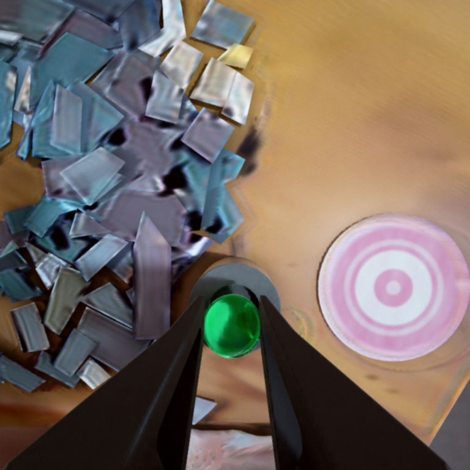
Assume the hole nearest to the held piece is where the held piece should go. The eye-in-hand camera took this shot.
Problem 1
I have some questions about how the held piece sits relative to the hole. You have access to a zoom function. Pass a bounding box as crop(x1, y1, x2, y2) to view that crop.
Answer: crop(170, 260, 290, 380)
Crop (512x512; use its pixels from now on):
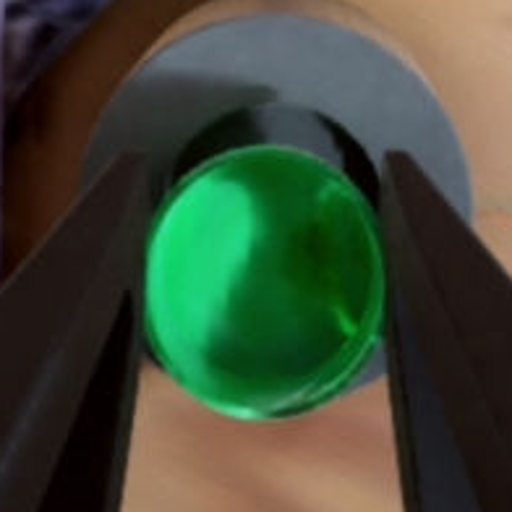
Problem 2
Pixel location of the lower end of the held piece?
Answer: (267, 263)
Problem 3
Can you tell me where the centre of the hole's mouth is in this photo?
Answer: (273, 212)
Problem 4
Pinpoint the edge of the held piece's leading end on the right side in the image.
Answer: (382, 273)
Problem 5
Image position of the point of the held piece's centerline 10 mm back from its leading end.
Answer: (264, 277)
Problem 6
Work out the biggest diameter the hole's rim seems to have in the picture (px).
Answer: 222
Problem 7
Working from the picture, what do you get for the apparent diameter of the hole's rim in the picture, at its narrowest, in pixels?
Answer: 217
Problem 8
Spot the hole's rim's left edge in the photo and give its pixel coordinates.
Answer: (163, 203)
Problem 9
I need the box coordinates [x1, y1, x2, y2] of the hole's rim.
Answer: [163, 103, 384, 322]
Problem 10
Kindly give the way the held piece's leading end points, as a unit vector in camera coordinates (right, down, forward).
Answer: [0.02, 0.23, 0.97]
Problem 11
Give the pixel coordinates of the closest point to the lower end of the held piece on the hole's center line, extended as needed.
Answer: (271, 245)
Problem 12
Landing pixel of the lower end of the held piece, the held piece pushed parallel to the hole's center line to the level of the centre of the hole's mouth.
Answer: (270, 229)
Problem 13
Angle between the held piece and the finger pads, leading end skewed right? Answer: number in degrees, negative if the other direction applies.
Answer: 1.6
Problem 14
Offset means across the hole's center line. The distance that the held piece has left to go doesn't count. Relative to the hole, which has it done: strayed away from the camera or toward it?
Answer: away
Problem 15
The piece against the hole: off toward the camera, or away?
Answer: away
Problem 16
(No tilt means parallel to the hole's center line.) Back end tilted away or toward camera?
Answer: toward
